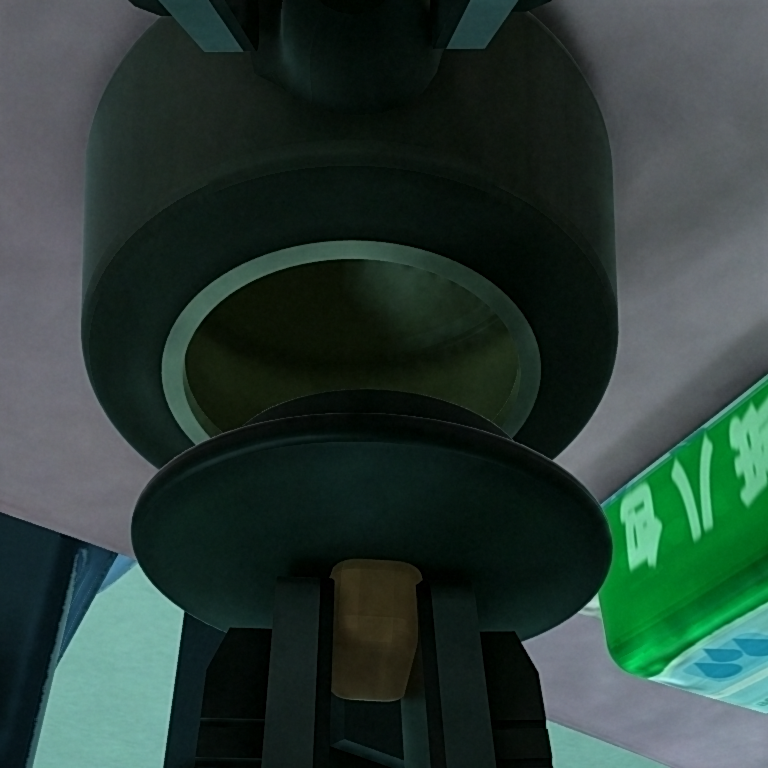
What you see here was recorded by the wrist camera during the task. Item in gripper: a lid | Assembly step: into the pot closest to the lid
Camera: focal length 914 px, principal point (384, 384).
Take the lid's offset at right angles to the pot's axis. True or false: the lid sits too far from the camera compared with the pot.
False
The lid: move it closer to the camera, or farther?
Farther
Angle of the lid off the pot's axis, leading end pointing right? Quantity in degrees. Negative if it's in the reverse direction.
+4
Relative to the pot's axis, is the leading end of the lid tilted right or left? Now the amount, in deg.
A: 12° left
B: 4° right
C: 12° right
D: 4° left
B
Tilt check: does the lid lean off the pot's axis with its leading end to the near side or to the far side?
near side
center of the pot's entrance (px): (353, 389)
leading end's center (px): (375, 482)
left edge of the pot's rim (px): (183, 392)
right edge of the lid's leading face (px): (529, 488)
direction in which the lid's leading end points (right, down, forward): [0.04, -0.78, 0.62]
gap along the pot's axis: 24.4 mm
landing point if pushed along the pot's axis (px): (371, 356)
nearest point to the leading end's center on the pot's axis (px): (353, 515)
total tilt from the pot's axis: 6°
